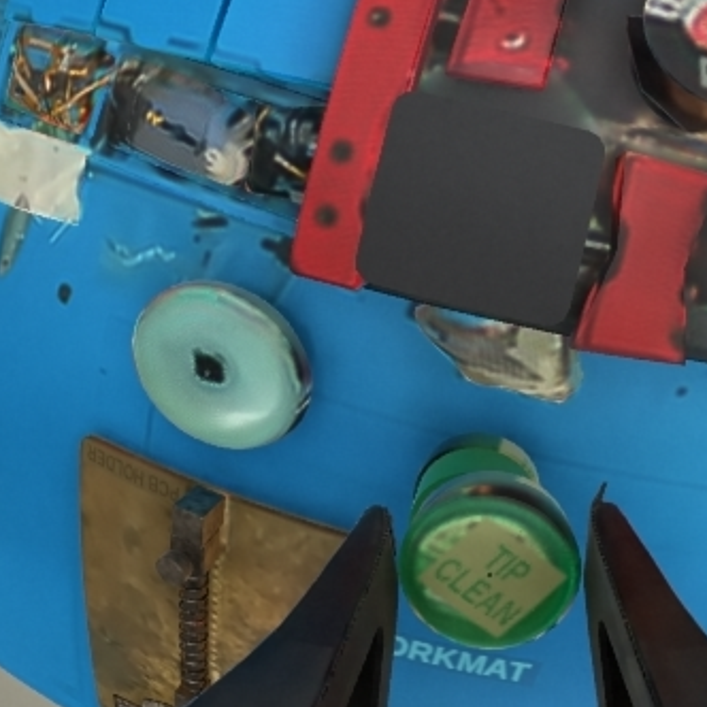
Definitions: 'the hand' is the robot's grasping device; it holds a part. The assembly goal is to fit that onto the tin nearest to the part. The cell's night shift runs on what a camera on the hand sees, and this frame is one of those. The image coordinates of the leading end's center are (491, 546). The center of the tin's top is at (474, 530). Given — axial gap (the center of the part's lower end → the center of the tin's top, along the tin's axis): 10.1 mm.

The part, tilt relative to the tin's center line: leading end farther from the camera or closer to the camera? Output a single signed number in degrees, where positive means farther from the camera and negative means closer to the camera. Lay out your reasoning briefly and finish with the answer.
Leading end at (491, 546)
10 mm back along its center line: (490, 562)
If it were straight, that would be at (490, 574)
The difference has a component of 11.4 px closer to the camera
At about 4.72 px/mm, that's 11.4 / 4.72 = 2.4 mm
Its tail end leans asin(2.4 / 10) = 14° that way, so its leading end points farther from the camera
Answer: 14
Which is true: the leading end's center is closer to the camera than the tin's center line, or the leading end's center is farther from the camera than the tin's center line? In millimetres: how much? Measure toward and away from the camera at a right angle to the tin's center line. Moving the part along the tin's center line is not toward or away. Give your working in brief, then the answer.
Leading end at (491, 546), tin at (474, 530)
Gap along the axis ≈ 10.1 mm
Pushed straight on, it lands at (492, 522)
Its miss has a component of 9.4 px closer to the camera
Scale that way ≈ 4.21 px/mm
Offset = 9.4 / 4.21 = 2.2 mm
Answer: 2.2 mm closer
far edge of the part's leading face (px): (485, 617)
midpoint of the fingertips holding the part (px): (491, 528)
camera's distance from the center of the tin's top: 13.0 cm
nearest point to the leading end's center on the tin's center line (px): (471, 554)
